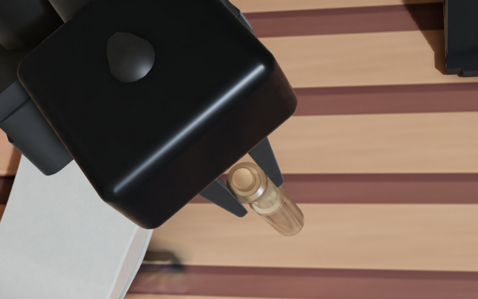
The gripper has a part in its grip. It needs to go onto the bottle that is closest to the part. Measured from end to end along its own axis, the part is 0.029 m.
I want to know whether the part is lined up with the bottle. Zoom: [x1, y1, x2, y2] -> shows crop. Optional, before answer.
[200, 150, 300, 250]
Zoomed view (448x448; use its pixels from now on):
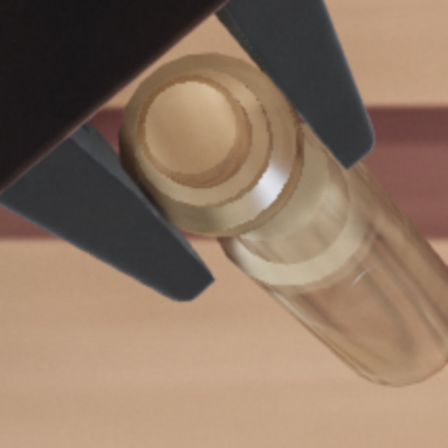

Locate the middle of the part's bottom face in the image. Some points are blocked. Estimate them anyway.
[219, 152]

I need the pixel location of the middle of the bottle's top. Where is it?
[265, 178]

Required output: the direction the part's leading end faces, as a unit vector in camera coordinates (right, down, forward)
[0.08, 0.10, 0.99]

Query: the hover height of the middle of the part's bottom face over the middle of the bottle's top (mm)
2

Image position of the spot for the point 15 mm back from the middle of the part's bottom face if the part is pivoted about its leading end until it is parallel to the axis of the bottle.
[181, 111]

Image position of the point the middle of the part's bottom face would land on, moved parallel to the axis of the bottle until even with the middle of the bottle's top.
[224, 157]

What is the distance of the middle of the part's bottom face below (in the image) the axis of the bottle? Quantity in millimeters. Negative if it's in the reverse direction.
-2

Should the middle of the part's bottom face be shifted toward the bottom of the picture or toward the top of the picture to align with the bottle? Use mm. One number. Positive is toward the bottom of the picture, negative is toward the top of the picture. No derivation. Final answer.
2

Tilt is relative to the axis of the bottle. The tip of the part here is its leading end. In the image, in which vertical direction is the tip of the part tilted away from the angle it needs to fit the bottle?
Up

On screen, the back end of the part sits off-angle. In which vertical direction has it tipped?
Down

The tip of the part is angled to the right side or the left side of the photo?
It is angled to the left side.

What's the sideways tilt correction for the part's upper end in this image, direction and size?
Left, 7°
